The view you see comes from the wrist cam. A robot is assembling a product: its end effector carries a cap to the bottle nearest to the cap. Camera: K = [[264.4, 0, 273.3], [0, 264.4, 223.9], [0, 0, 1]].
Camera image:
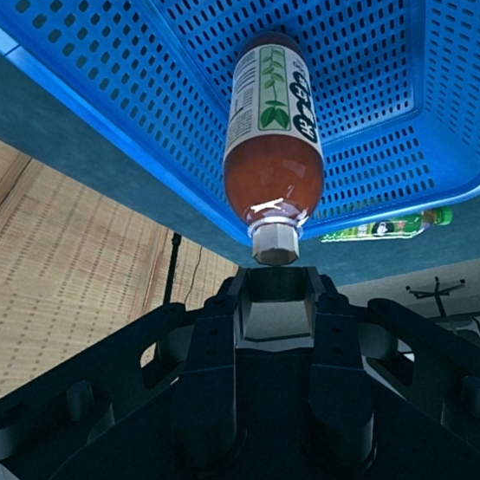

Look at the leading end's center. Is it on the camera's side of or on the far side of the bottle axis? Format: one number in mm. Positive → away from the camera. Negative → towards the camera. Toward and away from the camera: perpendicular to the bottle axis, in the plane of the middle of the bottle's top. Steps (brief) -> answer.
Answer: Leading end at (276, 269), bottle at (275, 257)
Gap along the axis ≈ 5.3 mm
Pushed straight on, it lands at (276, 260)
Its miss has a component of 2.5 px away from the camera
Scale that way ≈ 0.76 px/mm
Offset = 2.5 / 0.76 = 3.3 mm
So: 3.3
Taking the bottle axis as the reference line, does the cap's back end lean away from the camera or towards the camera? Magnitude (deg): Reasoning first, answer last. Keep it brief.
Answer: Leading end at (276, 269)
10 mm back along its center line: (277, 287)
If it were straight, that would be at (276, 286)
The difference has a component of 1.8 px away from the camera
At about 0.61 px/mm, that's 1.8 / 0.61 = 3.0 mm
Its back end leans asin(3.0 / 10) = 17° that way, so its leading end points towards the camera
So: away, 17°
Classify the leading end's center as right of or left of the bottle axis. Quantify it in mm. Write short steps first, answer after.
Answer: Leading end at (276, 269), bottle at (275, 257)
Gap along the axis ≈ 5.3 mm
Pushed straight on, it lands at (276, 260)
Its miss has a component of 0.2 px right
Scale that way ≈ 1.82 px/mm
Offset = 0.2 / 1.82 = 0.1 mm
So: right, 0.1 mm
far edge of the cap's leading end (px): (276, 271)
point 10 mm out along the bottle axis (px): (276, 275)
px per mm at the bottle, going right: 1.8
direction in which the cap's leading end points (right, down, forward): [-0.03, -0.97, 0.25]
